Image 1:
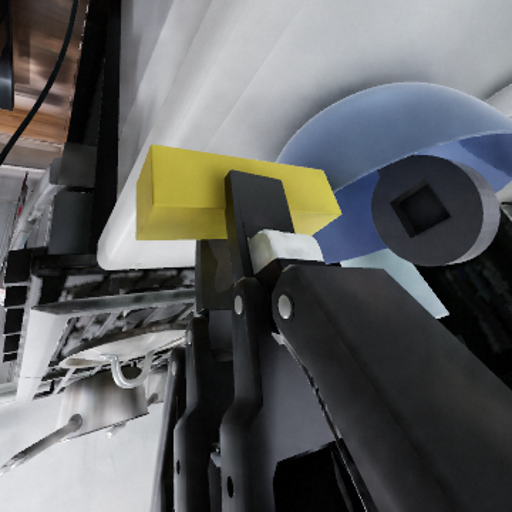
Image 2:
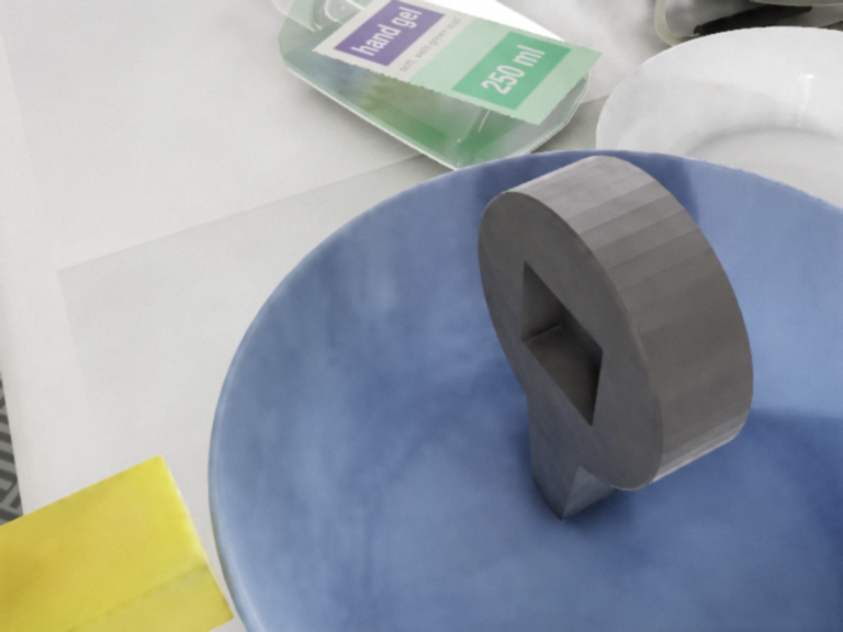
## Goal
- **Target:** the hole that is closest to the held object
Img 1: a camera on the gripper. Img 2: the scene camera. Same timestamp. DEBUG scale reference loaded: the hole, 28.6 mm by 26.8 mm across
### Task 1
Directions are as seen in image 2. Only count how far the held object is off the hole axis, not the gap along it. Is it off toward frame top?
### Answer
No

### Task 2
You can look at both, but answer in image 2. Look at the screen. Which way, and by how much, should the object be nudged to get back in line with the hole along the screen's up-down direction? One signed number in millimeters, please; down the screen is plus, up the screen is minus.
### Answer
-4 mm

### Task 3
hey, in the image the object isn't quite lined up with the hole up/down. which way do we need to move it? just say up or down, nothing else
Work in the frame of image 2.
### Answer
up
